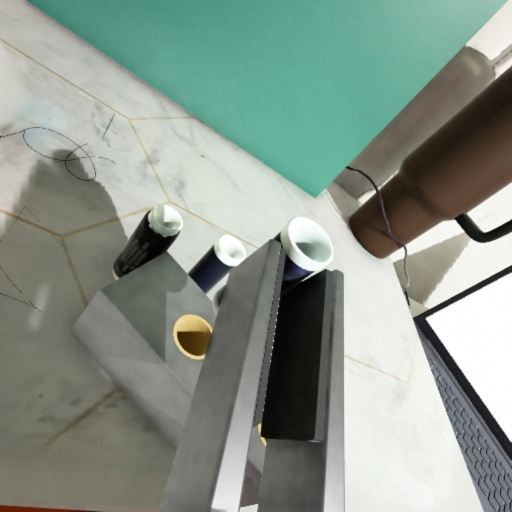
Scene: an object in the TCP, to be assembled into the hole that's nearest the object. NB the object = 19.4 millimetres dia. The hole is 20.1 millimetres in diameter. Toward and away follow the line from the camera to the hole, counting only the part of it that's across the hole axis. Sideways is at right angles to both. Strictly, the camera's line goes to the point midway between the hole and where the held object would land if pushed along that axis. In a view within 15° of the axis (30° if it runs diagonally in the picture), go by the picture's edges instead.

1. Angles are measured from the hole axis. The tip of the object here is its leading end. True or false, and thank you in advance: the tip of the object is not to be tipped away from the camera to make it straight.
True
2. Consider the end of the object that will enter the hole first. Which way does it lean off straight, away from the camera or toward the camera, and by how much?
Away from the camera, 9°
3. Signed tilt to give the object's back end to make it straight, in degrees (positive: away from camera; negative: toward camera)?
+9°
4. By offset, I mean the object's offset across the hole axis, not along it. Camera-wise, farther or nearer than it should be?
Farther
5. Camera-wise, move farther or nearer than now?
Nearer
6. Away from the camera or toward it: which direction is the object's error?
Away from the camera.
